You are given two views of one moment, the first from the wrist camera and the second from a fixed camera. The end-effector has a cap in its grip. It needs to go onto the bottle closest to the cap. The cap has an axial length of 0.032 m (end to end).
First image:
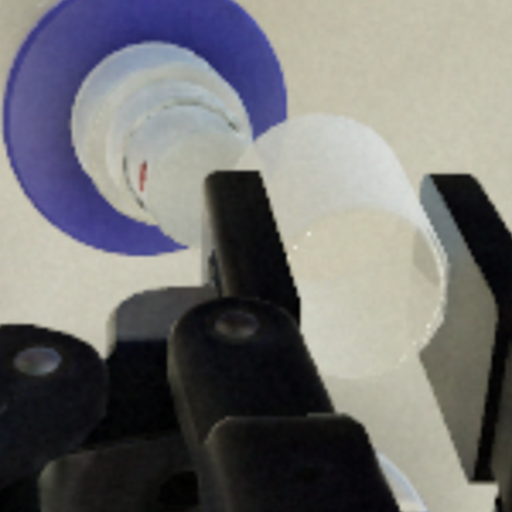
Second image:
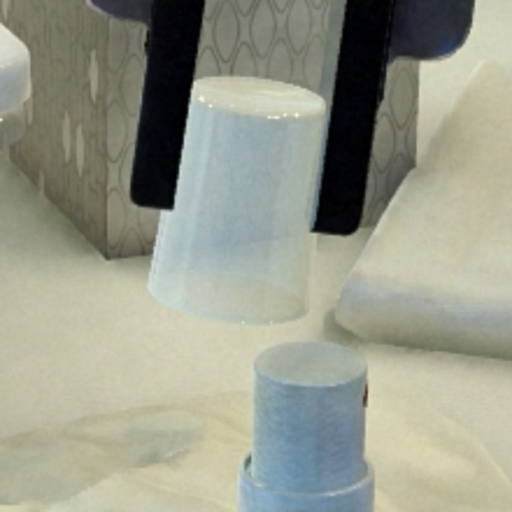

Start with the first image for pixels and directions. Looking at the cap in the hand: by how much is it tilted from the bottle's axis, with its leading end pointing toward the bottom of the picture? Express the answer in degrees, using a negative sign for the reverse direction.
-5

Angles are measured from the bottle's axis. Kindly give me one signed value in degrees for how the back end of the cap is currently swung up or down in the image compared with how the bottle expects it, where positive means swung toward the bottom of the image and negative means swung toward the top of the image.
+5°

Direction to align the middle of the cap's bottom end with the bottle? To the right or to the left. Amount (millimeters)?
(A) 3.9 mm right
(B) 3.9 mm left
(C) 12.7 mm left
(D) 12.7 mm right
C

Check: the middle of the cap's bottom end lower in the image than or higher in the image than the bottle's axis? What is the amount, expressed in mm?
Higher, 0.8 mm

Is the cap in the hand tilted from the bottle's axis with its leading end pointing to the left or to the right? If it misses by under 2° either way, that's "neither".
Right

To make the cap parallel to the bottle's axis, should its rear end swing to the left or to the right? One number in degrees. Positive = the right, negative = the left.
6
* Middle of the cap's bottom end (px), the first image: (316, 202)
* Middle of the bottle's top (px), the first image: (208, 190)
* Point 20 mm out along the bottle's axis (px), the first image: (240, 230)
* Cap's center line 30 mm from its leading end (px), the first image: (358, 290)
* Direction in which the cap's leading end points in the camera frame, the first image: [0.03, -0.34, 0.94]
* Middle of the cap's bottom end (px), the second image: (228, 297)
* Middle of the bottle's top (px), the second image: (310, 361)
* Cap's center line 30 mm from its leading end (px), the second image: (256, 104)
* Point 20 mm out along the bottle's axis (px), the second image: (315, 238)
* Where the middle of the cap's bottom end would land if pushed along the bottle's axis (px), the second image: (226, 361)
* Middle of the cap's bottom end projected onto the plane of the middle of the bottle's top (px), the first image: (296, 183)

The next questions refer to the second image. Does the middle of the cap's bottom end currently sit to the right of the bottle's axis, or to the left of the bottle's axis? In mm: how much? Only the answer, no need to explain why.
Left, 12.6 mm

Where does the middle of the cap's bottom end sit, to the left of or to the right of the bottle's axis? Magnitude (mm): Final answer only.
Left, 12.6 mm
